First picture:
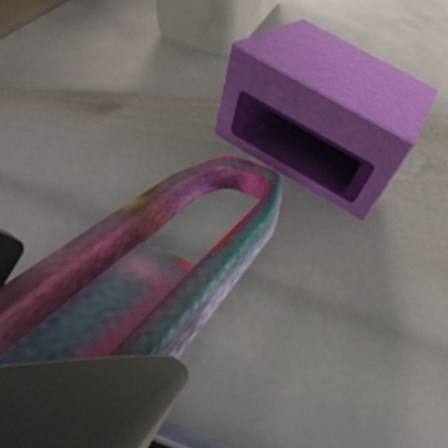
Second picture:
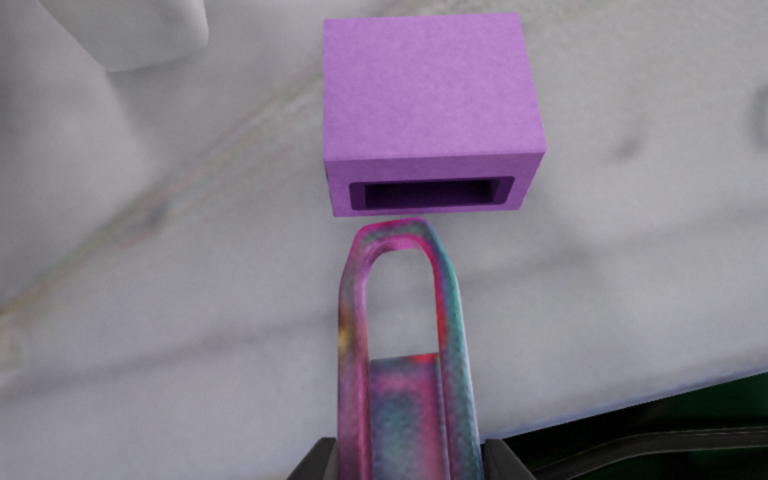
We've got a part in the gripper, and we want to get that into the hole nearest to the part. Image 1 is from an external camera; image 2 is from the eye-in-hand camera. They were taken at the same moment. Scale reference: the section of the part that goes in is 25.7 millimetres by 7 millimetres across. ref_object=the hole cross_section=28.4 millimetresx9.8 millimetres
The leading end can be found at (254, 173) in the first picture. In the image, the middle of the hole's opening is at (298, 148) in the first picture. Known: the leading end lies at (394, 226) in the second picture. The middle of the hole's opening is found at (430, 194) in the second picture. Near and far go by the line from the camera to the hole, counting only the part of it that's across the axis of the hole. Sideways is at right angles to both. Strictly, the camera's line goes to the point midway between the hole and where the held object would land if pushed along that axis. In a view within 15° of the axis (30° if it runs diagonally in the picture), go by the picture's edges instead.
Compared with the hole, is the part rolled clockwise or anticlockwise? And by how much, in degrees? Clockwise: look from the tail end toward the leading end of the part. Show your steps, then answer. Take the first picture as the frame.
Across its leading end, its midline runs from (226, 163) to (284, 183)
Matched to the hole, that would run from (227, 157) to (283, 189)
So it's rolled about 15° anticlockwise
So: 15 deg anticlockwise

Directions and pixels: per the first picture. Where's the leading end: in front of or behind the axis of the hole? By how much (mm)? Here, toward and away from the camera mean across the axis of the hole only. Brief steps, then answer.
The first picture: leading end at (254, 173), hole at (298, 148)
The second picture: leading end at (394, 226), hole at (430, 194)
Let g be the gap along the axis, d the offset away from the first picture's camera, and s the offset downward in the first picture
s ≈ -2.6 mm
In the first picture it looks 12.0 mm out along the axis: 0.58 g + 0.82 d + 0.02 s = 12.0
In the second picture it looks 6.5 mm out along the axis: 0.86 g + 0.44 d + 0.24 s = 6.5
Solving: g = 1.2 mm, d = 13.9 mm
So: 13.9 mm behind

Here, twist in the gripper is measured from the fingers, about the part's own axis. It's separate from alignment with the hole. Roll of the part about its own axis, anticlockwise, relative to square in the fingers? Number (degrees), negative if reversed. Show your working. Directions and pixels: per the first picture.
Across its leading end, its midline runs from (226, 163) to (284, 183)
Square in the fingers, that would run from (227, 158) to (283, 189)
So it's rolled about 13° anticlockwise
So: +13

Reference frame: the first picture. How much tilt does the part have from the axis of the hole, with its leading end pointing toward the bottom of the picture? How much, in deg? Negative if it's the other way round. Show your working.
Leading end at (254, 173)
50 mm back along its center line: (80, 332)
If it were straight, that would be at (80, 331)
The difference has a component of 0.7 px toward the bottom of the picture
At about 7.03 px/mm, that's 0.7 / 7.03 = 0.1 mm
Its tail end leans asin(0.1 / 50) = 0° that way
So: 0
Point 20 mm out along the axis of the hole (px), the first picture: (253, 192)
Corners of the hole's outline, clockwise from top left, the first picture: (250, 99), (362, 162), (343, 194), (241, 135)
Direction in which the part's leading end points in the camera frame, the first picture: [0.41, -0.53, 0.75]
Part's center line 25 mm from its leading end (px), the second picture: (400, 330)
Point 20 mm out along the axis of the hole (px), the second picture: (438, 281)
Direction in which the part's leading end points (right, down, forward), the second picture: [-0.05, -0.90, 0.43]
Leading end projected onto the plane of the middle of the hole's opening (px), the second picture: (394, 221)
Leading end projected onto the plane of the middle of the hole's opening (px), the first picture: (257, 171)

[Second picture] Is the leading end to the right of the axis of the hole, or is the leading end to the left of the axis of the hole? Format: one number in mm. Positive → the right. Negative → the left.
-8.5

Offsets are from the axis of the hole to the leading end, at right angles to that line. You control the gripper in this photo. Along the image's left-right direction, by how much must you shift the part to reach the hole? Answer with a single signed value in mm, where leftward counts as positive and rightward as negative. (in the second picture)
-8.5 mm
